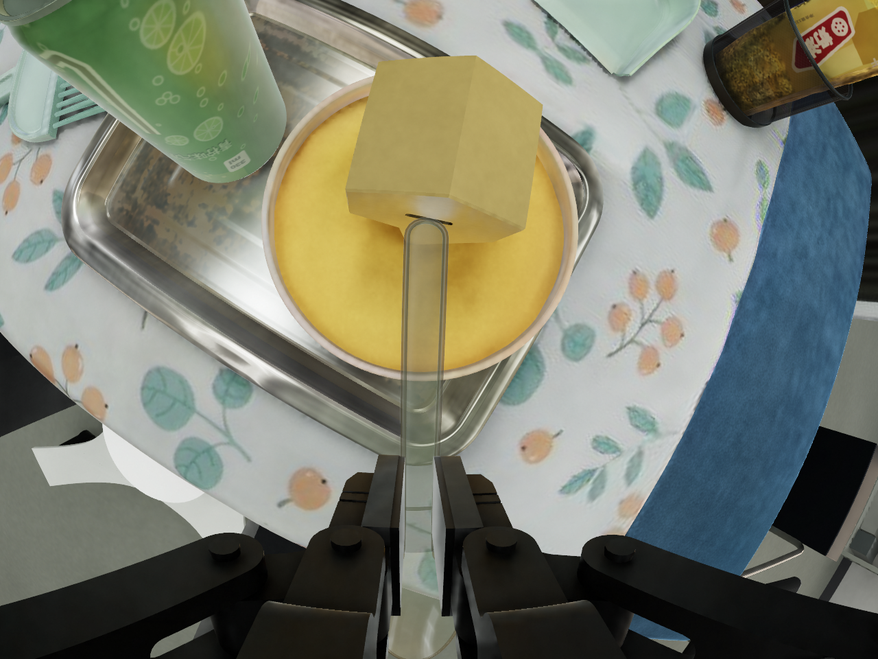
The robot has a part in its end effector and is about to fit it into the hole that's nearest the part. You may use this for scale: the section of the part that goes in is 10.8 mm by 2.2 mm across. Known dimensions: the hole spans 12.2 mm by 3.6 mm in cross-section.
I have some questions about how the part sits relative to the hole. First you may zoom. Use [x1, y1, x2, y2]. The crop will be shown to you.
[350, 170, 540, 360]
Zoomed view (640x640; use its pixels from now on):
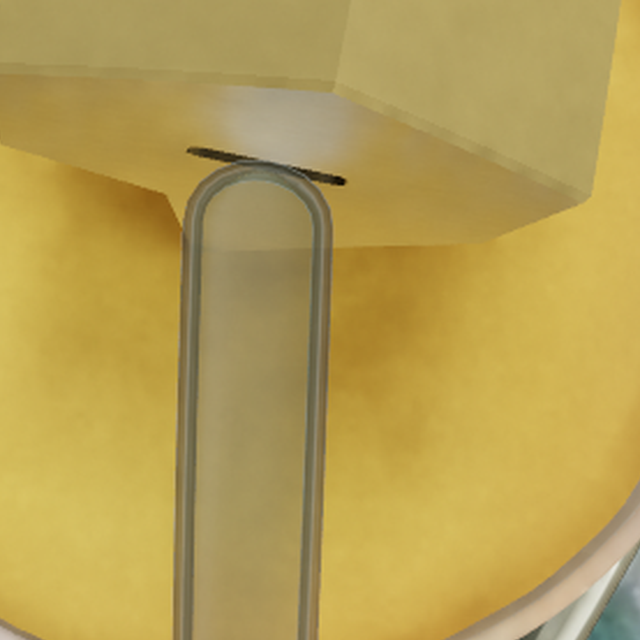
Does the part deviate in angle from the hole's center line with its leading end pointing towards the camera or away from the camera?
away
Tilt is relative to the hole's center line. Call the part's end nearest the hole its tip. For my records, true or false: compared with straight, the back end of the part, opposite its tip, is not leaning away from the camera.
True
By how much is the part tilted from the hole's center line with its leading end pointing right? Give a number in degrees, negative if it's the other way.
-8
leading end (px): [260, 161]
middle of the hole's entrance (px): [267, 166]
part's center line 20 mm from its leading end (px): [250, 438]
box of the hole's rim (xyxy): [186, 147, 348, 185]
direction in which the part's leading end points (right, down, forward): [0.03, -1.00, -0.03]
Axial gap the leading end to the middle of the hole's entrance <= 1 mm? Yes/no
yes
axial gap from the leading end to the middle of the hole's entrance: 0 mm
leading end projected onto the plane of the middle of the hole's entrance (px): [261, 157]
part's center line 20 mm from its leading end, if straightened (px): [209, 434]
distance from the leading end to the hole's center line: 3 mm
